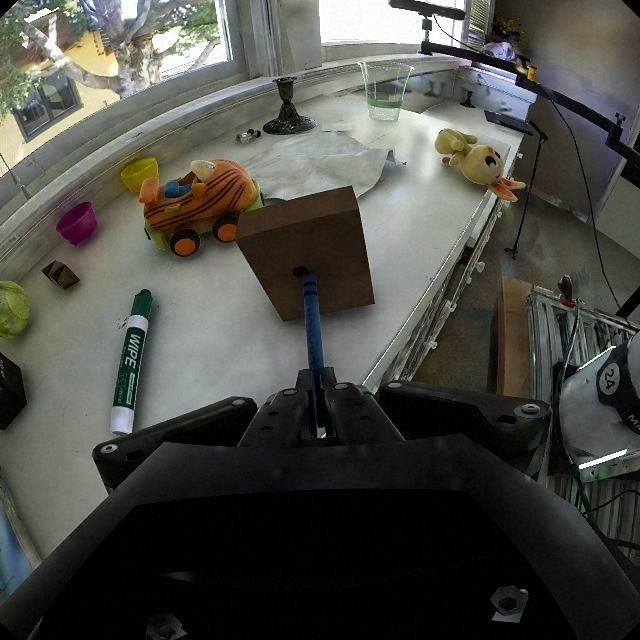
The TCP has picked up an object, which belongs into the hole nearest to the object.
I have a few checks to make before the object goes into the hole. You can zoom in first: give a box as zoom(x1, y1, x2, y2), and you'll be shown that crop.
zoom(240, 240, 340, 340)
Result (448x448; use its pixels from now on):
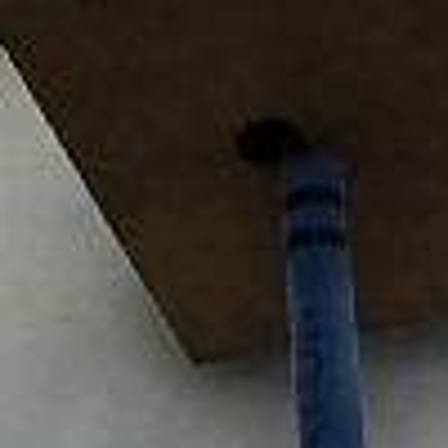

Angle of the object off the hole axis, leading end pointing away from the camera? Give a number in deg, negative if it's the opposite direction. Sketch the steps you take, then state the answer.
Leading end at [309, 159]
30 mm back along its center line: [326, 373]
If it were straight, that would be at [321, 348]
The difference has a component of 30.6 px away from the camera
At about 4.79 px/mm, that's 30.6 / 4.79 = 6.4 mm
Its rear end leans asin(6.4 / 30) = 12° that way, so its leading end points toward the camera
Answer: -12

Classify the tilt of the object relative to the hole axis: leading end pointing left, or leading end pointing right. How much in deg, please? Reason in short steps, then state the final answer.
Leading end at [309, 159]
30 mm back along its center line: [326, 373]
If it were straight, that would be at [321, 348]
The difference has a component of 4.1 px right
At about 8.44 px/mm, that's 4.1 / 8.44 = 0.5 mm
Its rear end leans asin(0.5 / 30) = 1° that way, so its leading end points left
Answer: left, 1°

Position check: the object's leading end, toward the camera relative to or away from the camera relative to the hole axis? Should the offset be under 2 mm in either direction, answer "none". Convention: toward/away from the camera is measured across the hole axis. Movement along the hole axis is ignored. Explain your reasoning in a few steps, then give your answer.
Leading end at [309, 159], hole at [270, 143]
Gap along the axis ≈ 2.4 mm
Pushed straight in, it lands at [309, 146]
Its miss has a component of 5.6 px away from the camera
Scale that way ≈ 5.27 px/mm
Offset = 5.6 / 5.27 = 1.1 mm
Answer: none

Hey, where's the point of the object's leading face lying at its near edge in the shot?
[309, 145]

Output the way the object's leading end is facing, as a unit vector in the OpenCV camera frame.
[-0.08, -0.92, 0.38]
